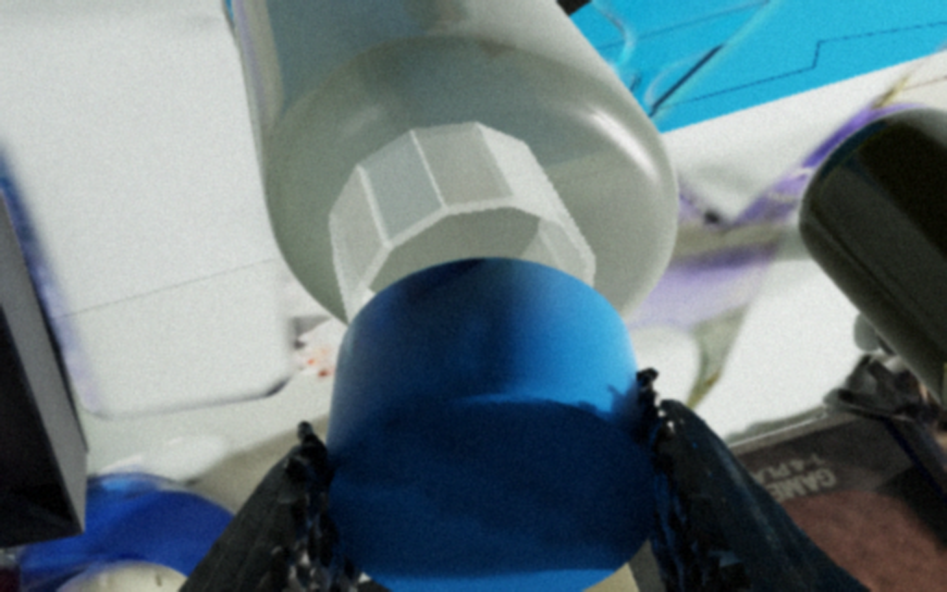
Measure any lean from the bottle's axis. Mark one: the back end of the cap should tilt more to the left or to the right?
right
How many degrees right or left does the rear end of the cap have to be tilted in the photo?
12° right.
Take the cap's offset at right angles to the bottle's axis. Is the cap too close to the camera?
No.
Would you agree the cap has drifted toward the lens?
No
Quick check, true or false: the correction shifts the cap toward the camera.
True
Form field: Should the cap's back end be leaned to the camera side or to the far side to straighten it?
The back end should be leaned 7° to the far side.
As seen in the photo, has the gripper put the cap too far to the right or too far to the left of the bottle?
It has put it too far to the left.
